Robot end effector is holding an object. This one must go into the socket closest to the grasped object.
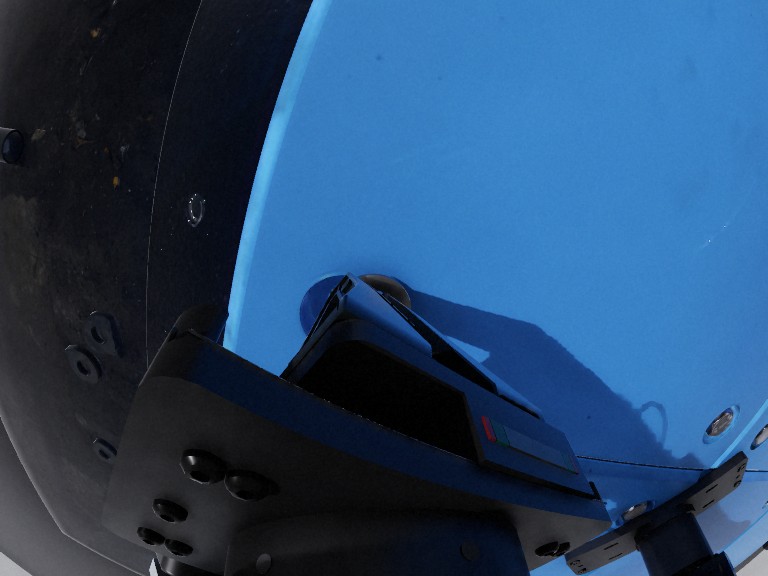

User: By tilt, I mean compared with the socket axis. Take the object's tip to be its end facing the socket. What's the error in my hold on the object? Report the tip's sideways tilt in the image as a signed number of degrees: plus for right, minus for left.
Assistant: -2°

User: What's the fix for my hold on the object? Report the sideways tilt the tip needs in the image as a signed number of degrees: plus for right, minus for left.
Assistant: 2°

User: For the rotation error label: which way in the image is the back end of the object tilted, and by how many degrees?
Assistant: Right, 2°

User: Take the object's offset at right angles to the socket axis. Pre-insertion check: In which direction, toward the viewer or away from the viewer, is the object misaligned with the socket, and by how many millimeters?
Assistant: Toward the viewer, 9.9 mm

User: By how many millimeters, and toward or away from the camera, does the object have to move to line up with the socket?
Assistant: 9.9 mm away from the camera.

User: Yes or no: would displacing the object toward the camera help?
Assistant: No

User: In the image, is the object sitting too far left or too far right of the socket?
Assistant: Right

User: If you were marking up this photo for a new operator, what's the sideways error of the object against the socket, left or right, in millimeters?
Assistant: Right, 10.0 mm

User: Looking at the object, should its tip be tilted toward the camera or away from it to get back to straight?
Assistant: toward

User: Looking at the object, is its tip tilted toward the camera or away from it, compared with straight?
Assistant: away

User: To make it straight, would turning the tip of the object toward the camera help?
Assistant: Yes
